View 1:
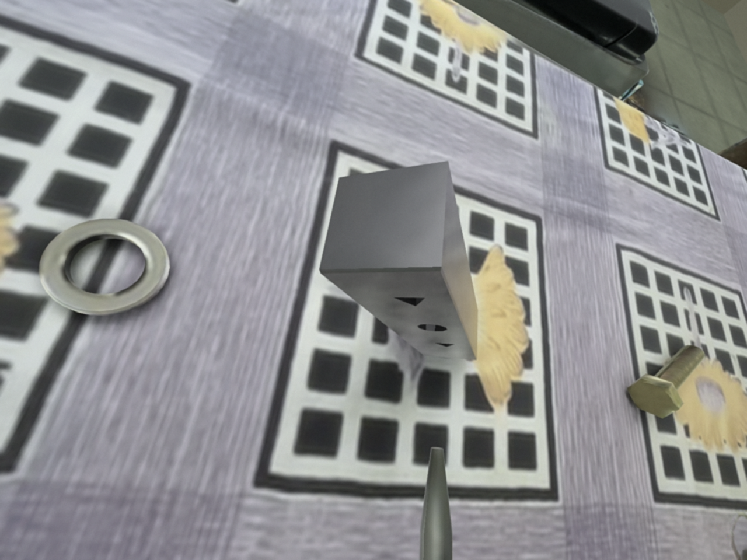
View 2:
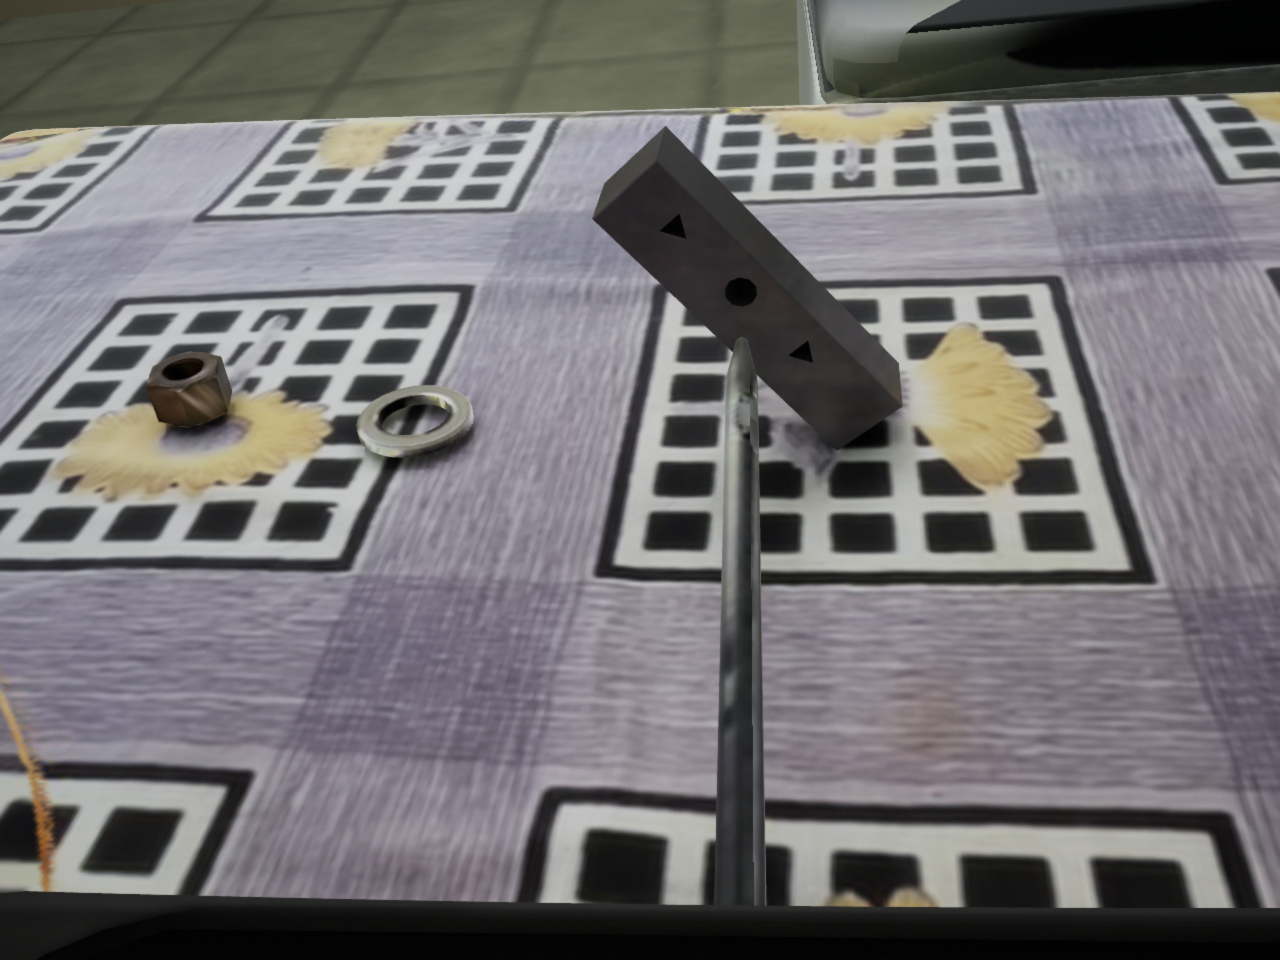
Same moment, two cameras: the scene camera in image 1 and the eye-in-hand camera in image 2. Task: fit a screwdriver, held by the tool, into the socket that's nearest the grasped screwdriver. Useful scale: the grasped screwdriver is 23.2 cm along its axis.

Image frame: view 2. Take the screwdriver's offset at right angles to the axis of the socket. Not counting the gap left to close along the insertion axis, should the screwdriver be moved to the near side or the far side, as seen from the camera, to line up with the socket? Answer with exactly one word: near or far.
far

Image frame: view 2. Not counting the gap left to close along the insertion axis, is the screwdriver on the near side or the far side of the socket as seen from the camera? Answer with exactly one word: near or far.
near

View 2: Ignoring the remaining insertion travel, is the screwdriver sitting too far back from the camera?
No.

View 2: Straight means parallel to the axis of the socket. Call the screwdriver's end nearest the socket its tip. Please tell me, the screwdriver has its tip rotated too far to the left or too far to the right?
Too far to the left.

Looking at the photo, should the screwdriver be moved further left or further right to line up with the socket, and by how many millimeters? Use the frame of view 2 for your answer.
Further left, 1 mm
